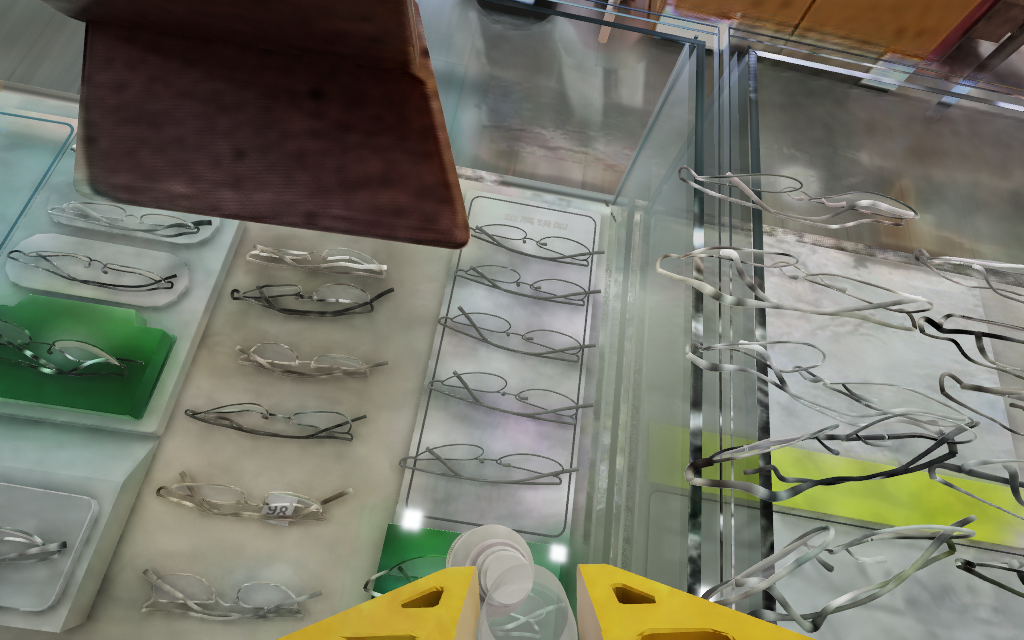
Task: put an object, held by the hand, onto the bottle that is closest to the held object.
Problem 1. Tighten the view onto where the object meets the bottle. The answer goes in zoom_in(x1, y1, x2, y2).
zoom_in(450, 500, 590, 640)
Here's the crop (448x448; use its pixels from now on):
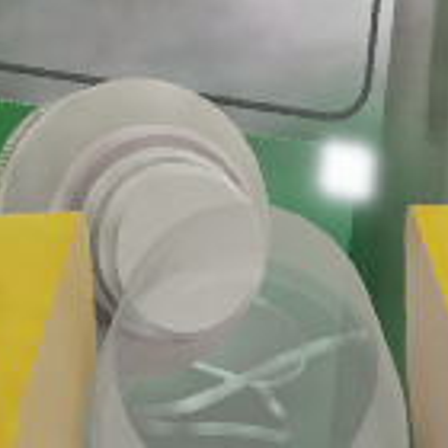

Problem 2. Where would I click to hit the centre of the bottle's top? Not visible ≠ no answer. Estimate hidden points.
(186, 251)

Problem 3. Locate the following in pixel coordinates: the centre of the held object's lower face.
(245, 347)

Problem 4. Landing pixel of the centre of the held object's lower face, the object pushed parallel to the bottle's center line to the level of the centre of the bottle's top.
(188, 302)

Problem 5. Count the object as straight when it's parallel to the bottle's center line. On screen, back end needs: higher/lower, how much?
Higher, 3°

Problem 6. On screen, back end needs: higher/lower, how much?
Higher, 3°

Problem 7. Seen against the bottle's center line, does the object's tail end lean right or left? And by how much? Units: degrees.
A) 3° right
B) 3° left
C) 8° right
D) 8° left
D

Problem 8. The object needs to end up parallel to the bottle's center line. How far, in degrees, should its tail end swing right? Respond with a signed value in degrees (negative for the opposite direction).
8

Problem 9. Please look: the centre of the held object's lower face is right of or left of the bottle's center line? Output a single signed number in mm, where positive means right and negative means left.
0.1

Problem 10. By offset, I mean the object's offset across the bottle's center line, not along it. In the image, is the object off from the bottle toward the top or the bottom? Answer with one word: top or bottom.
bottom

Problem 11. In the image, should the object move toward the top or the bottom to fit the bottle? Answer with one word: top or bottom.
top
